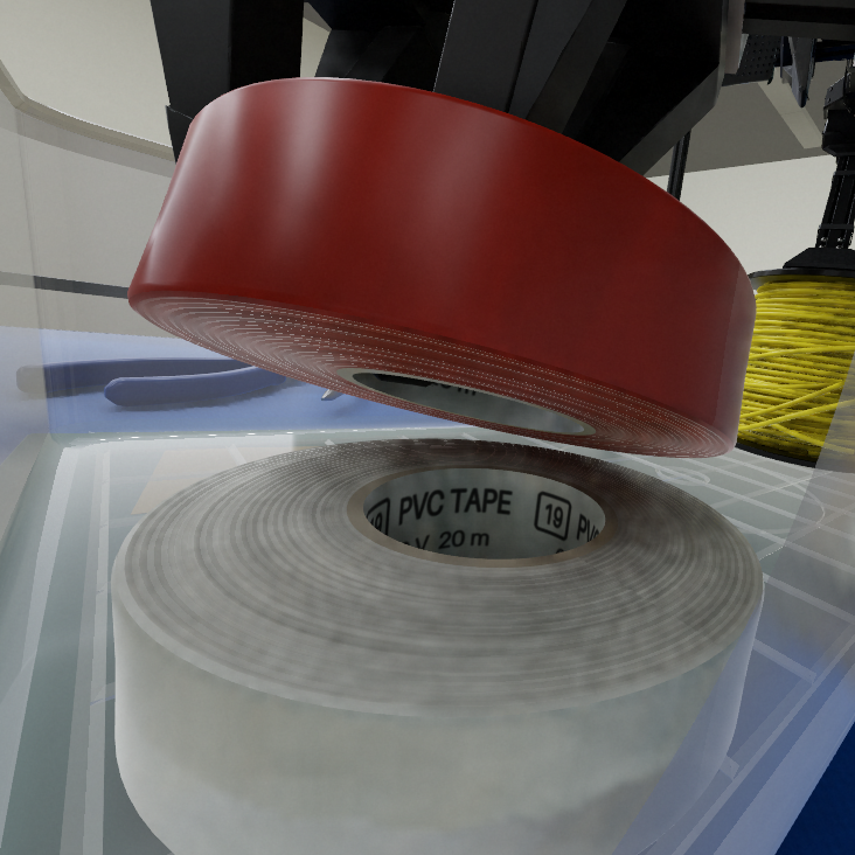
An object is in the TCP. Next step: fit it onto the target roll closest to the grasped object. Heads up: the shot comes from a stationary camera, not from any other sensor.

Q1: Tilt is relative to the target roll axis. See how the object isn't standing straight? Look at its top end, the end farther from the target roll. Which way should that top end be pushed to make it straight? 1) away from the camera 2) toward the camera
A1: 2
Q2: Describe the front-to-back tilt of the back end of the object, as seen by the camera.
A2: Leaning away from the camera
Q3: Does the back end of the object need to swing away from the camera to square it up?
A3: No
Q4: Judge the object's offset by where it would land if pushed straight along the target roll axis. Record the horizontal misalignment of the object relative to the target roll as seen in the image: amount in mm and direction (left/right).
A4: 3.7 mm left
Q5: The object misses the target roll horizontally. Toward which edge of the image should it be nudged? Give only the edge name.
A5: right
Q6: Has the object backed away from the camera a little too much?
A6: Yes
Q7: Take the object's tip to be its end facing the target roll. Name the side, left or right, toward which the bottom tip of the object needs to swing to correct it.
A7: right
